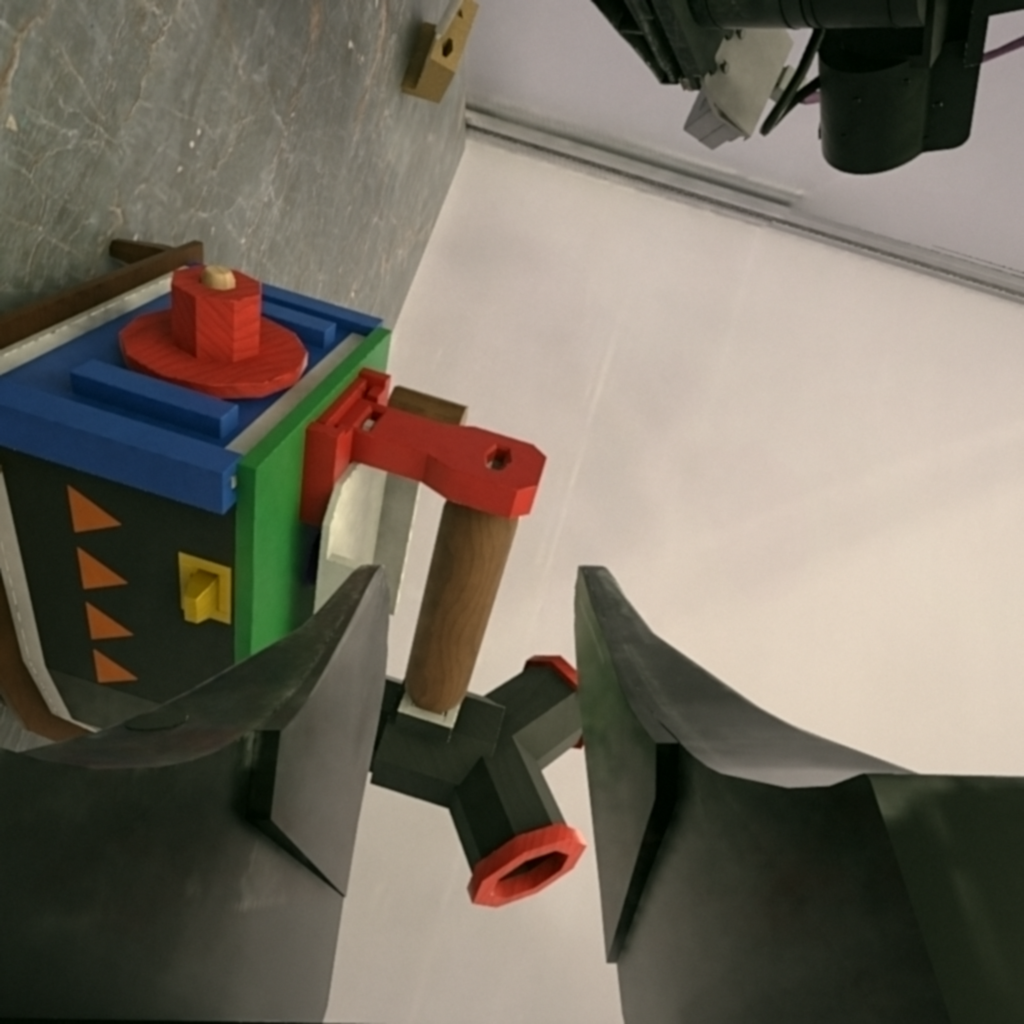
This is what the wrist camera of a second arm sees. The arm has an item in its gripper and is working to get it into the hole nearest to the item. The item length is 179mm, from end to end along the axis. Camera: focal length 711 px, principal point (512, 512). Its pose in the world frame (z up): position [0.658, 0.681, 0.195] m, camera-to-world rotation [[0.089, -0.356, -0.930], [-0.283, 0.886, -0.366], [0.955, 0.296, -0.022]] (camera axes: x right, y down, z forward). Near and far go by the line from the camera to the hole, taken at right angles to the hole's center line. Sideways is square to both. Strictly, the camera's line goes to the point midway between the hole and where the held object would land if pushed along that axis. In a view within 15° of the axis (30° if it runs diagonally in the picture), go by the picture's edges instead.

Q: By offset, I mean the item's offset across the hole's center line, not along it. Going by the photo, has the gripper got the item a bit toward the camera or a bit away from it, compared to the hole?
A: A bit away from the camera, 3.5 mm.

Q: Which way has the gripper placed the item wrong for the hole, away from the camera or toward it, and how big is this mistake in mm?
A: Away from the camera, 3.5 mm.

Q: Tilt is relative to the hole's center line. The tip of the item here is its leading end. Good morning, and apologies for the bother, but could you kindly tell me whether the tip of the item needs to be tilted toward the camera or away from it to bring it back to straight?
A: Toward

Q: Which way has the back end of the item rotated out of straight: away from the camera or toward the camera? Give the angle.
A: Toward the camera, 13°

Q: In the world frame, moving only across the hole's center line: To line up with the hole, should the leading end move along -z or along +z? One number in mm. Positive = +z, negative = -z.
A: 8.5

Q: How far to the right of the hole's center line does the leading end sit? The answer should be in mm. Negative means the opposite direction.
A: -9.5

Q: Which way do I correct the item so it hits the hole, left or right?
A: right

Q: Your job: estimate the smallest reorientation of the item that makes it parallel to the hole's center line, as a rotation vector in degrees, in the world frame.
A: [4, 2, -12]

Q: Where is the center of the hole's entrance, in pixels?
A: (447, 47)

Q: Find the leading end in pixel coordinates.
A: (438, 33)

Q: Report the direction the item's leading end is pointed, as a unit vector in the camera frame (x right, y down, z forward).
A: [-0.32, -0.20, 0.93]

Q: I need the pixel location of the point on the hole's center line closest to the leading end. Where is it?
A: (448, 45)

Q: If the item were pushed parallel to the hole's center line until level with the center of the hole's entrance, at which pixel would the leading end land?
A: (437, 35)

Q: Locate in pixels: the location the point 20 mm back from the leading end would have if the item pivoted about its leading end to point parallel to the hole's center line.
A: (447, 14)
